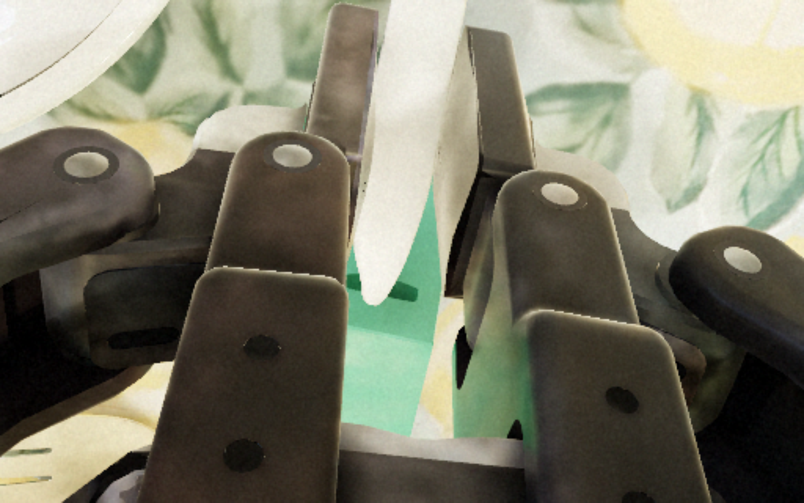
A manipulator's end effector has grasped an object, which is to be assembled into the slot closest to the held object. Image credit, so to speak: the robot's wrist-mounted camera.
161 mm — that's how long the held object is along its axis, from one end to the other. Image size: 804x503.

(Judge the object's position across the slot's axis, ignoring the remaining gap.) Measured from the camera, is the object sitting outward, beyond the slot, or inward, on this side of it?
Inward
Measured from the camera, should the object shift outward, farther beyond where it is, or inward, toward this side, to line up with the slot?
Outward
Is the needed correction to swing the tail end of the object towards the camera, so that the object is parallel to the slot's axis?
Yes
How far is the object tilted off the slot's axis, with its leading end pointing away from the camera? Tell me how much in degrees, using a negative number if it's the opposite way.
-7
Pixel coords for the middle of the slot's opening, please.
(381, 285)
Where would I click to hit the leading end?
(373, 300)
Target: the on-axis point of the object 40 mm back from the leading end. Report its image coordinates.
(409, 87)
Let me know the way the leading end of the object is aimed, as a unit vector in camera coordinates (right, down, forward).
[-0.15, 0.84, 0.53]
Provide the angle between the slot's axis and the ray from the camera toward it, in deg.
49°
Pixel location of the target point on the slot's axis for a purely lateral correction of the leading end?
(387, 256)
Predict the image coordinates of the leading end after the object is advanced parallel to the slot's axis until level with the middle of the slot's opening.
(367, 330)
